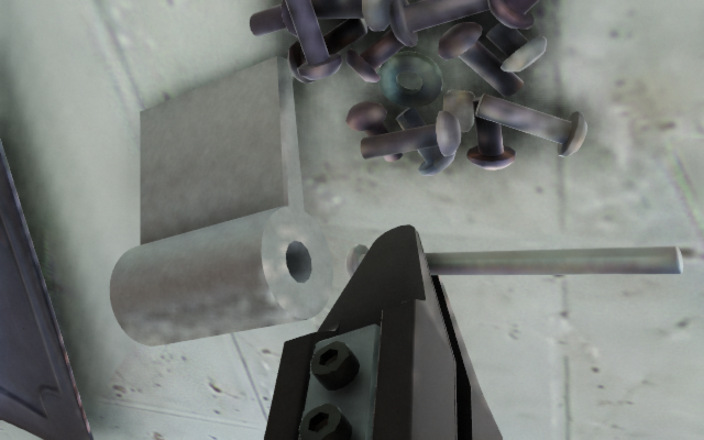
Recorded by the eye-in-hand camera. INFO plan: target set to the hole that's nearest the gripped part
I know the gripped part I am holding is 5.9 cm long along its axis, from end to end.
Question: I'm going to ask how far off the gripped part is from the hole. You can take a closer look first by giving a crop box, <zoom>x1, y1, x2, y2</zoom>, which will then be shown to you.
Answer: <zoom>210, 100, 550, 440</zoom>
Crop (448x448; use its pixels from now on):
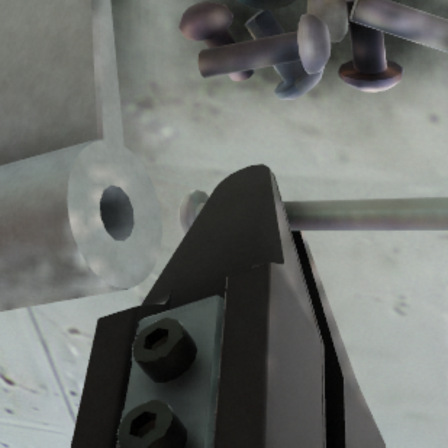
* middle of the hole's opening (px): [117, 213]
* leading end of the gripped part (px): [187, 215]
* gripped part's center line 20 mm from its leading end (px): [304, 212]
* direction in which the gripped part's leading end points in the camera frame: [-0.73, 0.05, 0.68]
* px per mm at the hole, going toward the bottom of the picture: 6.8

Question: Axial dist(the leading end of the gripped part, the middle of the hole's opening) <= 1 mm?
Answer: no
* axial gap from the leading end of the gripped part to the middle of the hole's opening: 13.8 mm
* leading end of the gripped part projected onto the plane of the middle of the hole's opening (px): [108, 231]

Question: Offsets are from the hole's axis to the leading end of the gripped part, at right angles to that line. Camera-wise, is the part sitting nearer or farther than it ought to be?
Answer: nearer

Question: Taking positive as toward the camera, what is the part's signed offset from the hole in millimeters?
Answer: +2.9 mm

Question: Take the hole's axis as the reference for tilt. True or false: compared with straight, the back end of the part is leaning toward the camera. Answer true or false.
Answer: true

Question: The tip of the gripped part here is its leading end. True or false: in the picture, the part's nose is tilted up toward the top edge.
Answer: True
